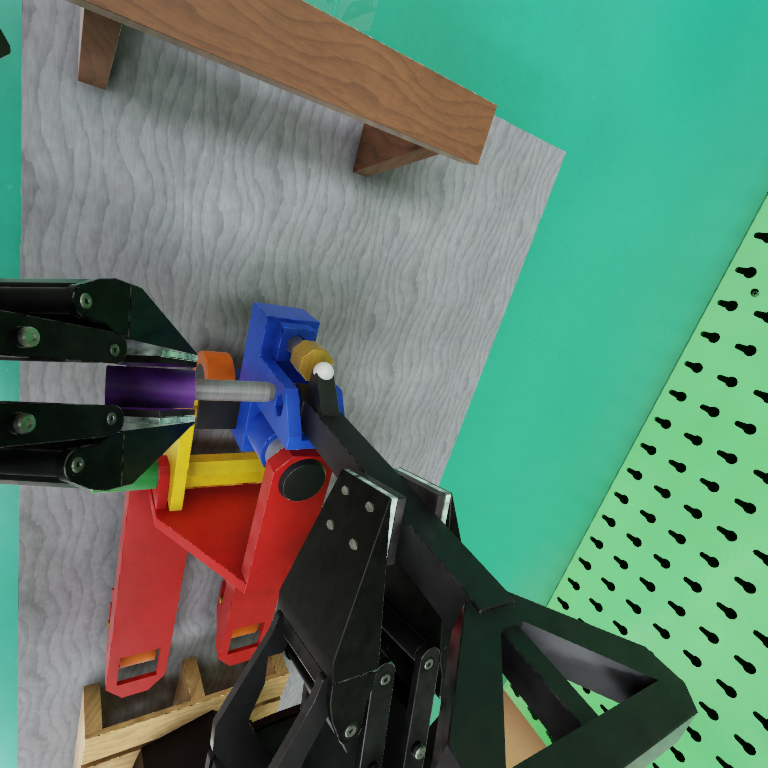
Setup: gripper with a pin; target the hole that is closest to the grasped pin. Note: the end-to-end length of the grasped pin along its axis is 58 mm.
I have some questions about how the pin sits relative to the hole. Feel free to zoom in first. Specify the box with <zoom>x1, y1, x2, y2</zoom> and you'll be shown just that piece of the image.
<zoom>200, 340, 320, 460</zoom>
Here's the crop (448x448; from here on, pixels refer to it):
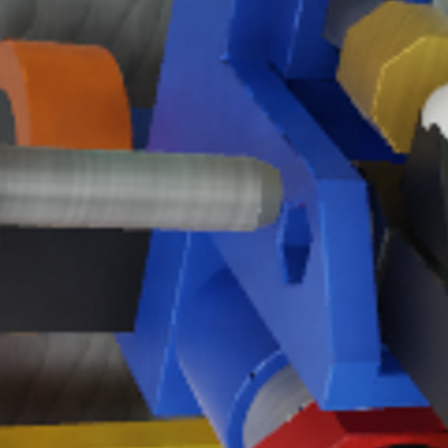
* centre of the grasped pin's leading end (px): (274, 194)
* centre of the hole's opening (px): (294, 242)
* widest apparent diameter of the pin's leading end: 67 px
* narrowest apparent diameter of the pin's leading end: 19 px
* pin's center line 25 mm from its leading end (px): (29, 185)
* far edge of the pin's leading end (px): (264, 194)
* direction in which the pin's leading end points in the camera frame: [0.87, 0.04, 0.49]
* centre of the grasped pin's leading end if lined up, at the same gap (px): (263, 241)
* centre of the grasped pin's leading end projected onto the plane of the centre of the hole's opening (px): (305, 196)
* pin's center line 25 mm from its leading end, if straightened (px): (33, 184)

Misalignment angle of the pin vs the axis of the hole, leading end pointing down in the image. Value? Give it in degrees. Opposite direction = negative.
0

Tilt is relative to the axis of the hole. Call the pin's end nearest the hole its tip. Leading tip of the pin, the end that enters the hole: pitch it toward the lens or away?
Away

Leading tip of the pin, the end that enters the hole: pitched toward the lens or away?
Toward the lens

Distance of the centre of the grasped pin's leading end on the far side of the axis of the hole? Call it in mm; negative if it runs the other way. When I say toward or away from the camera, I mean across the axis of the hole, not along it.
-2.8

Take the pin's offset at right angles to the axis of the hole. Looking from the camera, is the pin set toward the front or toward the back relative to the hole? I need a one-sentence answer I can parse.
It is set toward the front.
